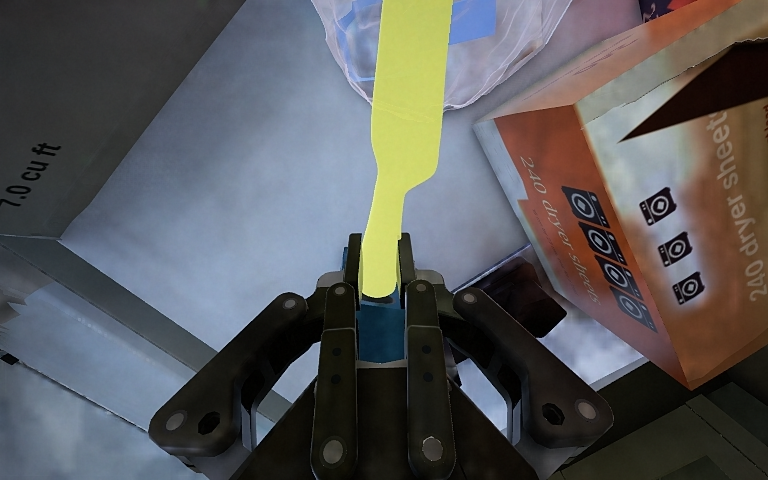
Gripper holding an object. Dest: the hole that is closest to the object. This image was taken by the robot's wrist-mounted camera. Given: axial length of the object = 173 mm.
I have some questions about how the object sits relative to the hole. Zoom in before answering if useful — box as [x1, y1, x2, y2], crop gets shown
[290, 180, 450, 340]
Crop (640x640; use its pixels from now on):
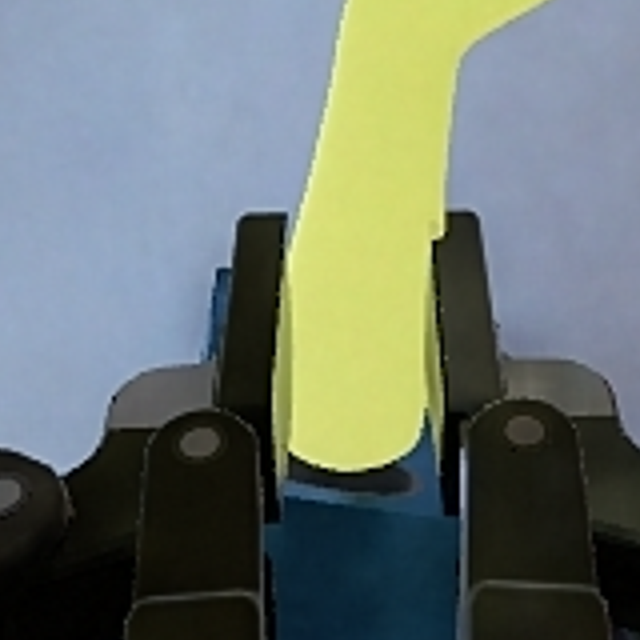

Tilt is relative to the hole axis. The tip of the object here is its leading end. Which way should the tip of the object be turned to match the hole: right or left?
Left

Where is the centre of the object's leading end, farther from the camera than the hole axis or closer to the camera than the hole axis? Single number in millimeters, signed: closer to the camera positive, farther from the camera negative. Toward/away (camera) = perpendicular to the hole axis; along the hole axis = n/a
1.5

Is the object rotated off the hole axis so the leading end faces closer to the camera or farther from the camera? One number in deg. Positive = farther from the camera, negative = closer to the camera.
28.1

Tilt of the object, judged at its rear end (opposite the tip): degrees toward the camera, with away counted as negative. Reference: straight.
28.1°

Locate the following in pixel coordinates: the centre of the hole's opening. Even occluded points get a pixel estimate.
(329, 467)

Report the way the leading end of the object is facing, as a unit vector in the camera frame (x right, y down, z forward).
[-0.11, 0.67, 0.74]

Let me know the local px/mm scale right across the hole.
6.0

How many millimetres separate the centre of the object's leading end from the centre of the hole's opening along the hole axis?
2.3 mm

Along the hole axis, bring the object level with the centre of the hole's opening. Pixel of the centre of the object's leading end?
(340, 475)

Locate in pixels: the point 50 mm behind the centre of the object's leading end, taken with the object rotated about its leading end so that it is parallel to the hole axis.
(411, 181)
